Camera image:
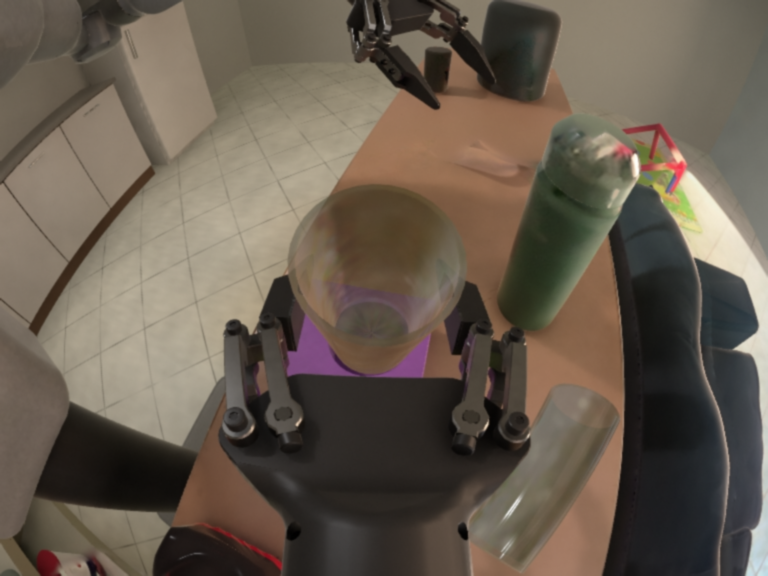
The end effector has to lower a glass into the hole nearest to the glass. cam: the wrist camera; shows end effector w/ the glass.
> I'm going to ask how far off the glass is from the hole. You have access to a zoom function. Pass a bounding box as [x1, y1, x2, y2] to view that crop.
[240, 140, 540, 440]
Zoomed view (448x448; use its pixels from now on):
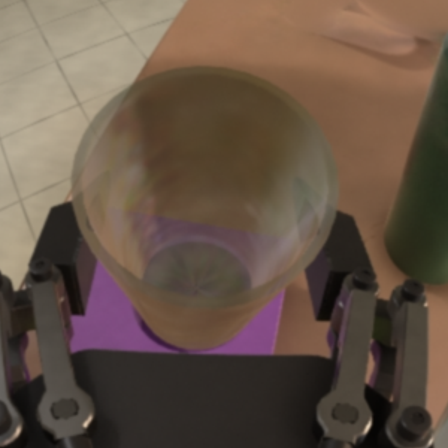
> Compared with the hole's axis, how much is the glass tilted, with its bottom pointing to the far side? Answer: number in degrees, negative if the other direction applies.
13
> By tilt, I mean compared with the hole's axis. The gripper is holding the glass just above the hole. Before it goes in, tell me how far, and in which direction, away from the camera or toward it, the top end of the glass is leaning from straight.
13 degrees, toward the camera
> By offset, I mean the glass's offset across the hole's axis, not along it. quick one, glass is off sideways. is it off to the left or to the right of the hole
to the right
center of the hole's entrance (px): [192, 294]
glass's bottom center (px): [196, 290]
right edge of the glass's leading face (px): [255, 282]
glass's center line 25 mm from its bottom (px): [197, 278]
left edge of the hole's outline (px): [131, 302]
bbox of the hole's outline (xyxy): [131, 241, 254, 352]
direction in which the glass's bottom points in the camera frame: [-0.05, 0.36, 0.93]
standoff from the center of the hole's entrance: 11 mm
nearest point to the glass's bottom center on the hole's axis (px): [190, 285]
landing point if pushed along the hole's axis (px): [197, 299]
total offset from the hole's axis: 4 mm
